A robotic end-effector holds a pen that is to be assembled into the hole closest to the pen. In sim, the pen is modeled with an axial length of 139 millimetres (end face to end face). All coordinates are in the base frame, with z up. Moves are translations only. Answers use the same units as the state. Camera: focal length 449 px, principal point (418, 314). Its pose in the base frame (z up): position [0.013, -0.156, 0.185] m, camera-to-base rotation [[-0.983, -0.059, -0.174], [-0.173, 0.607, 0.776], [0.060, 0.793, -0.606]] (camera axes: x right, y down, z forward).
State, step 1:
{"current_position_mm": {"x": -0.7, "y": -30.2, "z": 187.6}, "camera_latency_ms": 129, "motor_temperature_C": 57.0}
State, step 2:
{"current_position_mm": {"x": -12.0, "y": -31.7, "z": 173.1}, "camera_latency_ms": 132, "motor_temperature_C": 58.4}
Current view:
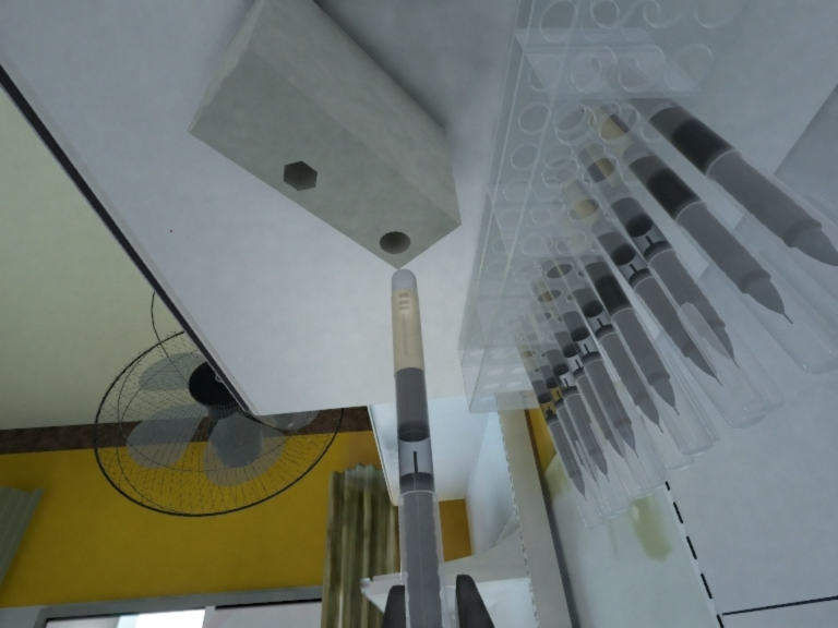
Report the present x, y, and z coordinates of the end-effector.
{"x": -12.0, "y": -31.7, "z": 173.1}
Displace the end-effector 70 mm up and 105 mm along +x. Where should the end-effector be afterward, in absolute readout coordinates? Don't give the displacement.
{"x": 93.0, "y": -31.7, "z": 243.1}
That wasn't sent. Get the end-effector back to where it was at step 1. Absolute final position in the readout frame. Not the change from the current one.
{"x": -0.7, "y": -30.2, "z": 187.6}
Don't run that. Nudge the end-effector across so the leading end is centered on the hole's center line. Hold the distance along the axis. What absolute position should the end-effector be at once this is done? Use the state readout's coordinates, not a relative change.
{"x": -8.1, "y": -39.3, "z": 173.1}
